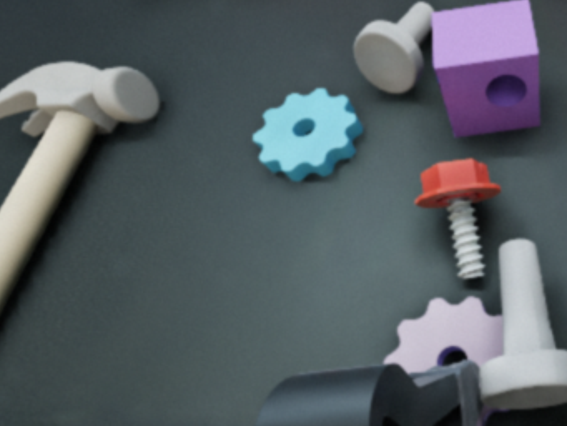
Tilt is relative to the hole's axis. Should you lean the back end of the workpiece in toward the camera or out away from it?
away

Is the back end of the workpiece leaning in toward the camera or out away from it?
toward

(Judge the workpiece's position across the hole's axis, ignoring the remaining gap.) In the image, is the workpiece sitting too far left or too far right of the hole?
Left

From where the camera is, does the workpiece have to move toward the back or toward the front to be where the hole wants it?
front

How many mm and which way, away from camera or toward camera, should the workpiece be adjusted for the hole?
4.1 mm toward the camera.

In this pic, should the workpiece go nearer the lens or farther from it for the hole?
Nearer
